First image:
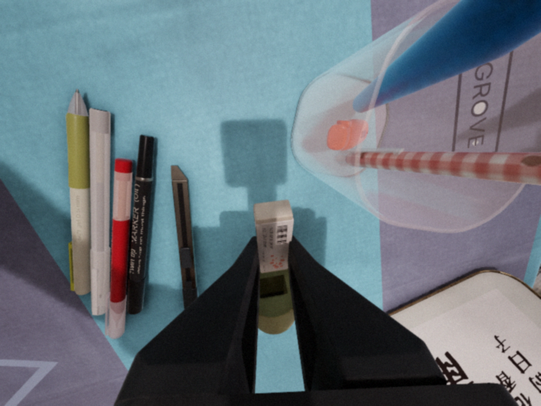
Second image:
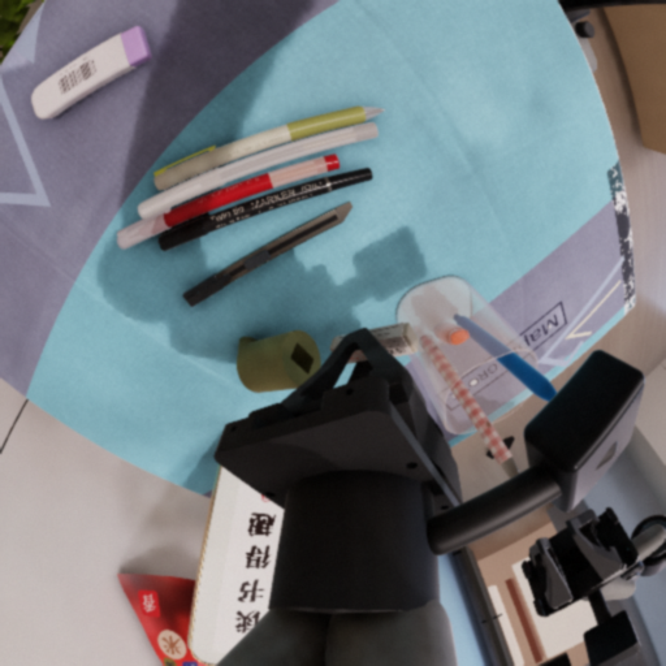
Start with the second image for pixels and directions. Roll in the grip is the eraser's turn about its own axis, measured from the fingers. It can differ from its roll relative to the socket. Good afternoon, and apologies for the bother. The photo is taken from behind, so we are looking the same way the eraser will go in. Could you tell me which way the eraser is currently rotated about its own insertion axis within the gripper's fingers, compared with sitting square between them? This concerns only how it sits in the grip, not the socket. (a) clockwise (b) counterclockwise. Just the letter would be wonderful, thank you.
b

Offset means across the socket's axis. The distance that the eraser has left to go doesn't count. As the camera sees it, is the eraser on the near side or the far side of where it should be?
the far side
